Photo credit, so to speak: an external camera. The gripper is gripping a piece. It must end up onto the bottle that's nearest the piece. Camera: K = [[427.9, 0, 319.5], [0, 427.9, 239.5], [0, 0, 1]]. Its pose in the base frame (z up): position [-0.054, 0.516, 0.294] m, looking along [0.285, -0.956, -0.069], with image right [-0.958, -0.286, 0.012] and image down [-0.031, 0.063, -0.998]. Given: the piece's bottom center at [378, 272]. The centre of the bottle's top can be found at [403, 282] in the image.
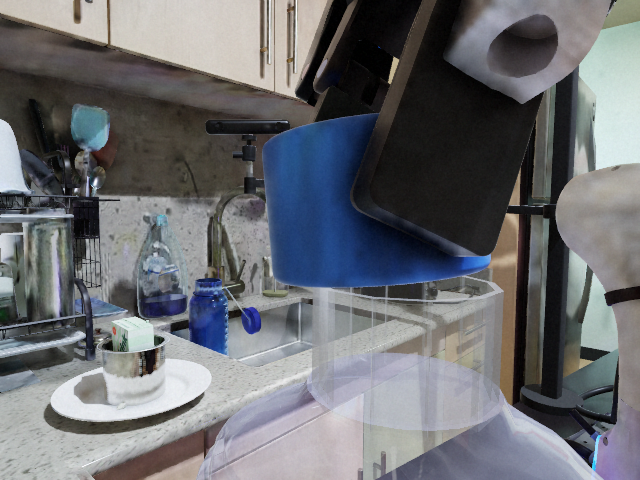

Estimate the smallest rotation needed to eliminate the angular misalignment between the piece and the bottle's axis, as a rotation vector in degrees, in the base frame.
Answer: [0, -6, 0]
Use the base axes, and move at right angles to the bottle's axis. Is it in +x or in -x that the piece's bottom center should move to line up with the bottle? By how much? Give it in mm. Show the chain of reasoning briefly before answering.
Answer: Move right ≈ 5.0 mm, along [-0.99, -0.12, 0.00]
Move away from the camera ≈ 0.3 mm, along [0.12, -0.99, 0.00]
x: 5.0 × -0.99 + 0.3 × 0.12 = -4.9 mm
So: 4.9 mm -x
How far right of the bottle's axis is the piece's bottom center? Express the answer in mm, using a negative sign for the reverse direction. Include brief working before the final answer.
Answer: Bottom at [378, 272], bottle at [403, 282]
Gap along the axis ≈ 1.8 mm
Pushed straight on, it lands at [378, 281]
Its miss has a component of 25.2 px left
Scale that way ≈ 5.09 px/mm
Offset = 25.2 / 5.09 = 5.0 mm
So: -5.0
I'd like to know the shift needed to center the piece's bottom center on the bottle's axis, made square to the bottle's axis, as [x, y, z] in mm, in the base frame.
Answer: [-4.9, -0.9, 0.0]
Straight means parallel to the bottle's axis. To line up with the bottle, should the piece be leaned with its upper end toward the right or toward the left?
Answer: Its upper end should be leaned toward the right.
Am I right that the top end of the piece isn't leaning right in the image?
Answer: Yes
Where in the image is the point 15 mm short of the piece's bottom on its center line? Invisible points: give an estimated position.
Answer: [372, 197]
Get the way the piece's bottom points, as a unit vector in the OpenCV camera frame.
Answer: [0.09, 1.00, 0.04]
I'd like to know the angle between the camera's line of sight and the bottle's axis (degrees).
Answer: 81
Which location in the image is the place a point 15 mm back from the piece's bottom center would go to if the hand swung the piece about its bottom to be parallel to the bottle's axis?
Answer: [380, 197]
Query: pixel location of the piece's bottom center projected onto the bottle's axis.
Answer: [404, 273]
